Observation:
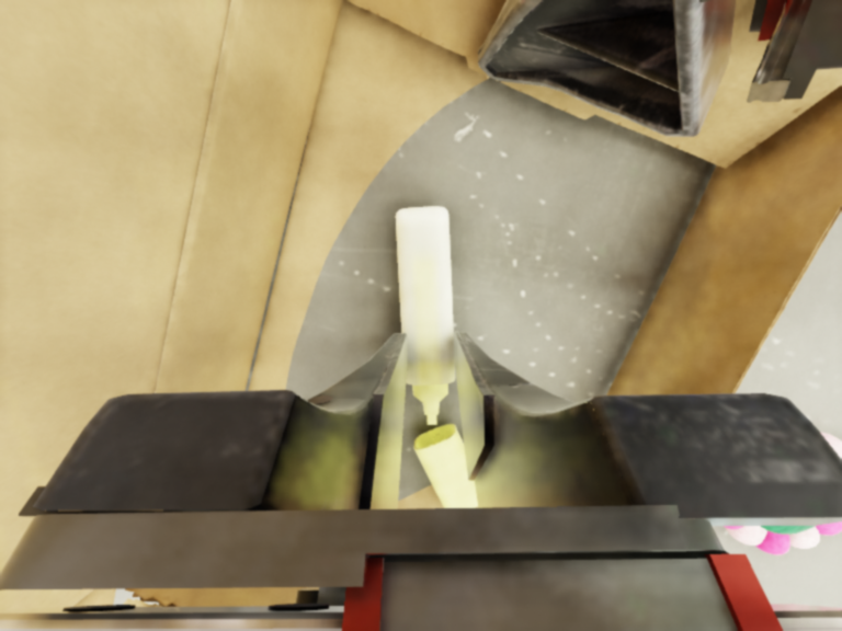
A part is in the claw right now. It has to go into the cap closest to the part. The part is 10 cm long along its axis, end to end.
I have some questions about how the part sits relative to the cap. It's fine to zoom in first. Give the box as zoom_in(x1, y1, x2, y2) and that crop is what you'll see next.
zoom_in(350, 330, 520, 500)
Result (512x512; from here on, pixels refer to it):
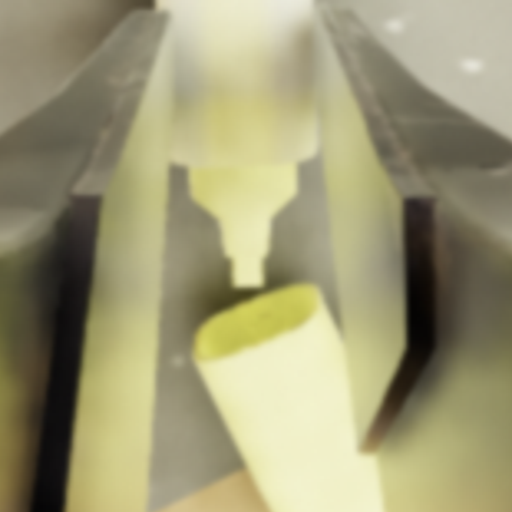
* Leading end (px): (248, 284)
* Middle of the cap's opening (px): (255, 321)
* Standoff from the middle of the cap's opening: 11.7 mm
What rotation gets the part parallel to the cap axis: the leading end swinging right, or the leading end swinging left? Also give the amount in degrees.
20.9° right
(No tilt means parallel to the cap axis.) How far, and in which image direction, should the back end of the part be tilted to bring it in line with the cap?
20.9° to the left
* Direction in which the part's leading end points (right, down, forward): [0.05, 0.98, 0.17]
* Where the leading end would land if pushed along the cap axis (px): (277, 346)
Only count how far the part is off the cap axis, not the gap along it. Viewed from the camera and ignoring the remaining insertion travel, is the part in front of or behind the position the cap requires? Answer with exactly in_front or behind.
in_front
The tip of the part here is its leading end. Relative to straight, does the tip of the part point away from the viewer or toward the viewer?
away
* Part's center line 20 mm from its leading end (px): (242, 166)
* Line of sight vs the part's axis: 62.0°
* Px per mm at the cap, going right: 5.9
